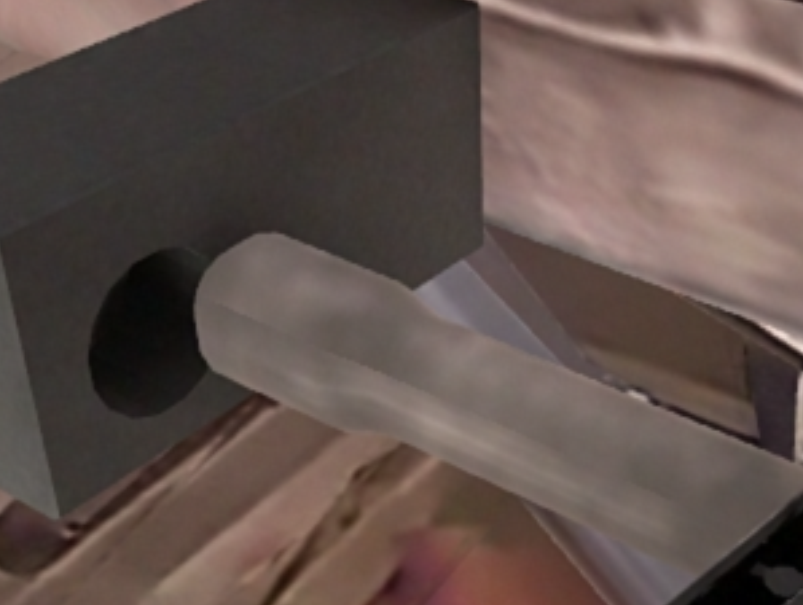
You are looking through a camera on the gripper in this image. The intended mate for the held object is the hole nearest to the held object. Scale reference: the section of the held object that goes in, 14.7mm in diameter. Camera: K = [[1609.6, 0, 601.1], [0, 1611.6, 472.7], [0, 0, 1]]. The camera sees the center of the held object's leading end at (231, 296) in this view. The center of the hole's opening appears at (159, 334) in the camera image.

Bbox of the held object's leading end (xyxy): [185, 235, 275, 356]
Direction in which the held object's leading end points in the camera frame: [-0.82, -0.36, 0.43]
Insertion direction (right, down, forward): [-0.82, -0.37, 0.43]
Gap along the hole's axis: 4 mm
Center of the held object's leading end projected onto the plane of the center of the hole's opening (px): (199, 282)

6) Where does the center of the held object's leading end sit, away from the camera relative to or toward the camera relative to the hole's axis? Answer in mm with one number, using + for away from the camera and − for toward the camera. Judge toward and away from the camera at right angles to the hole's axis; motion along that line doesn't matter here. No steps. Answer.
2

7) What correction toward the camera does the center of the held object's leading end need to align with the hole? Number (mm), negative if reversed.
2

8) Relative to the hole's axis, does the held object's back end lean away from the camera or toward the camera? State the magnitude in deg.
0.0°
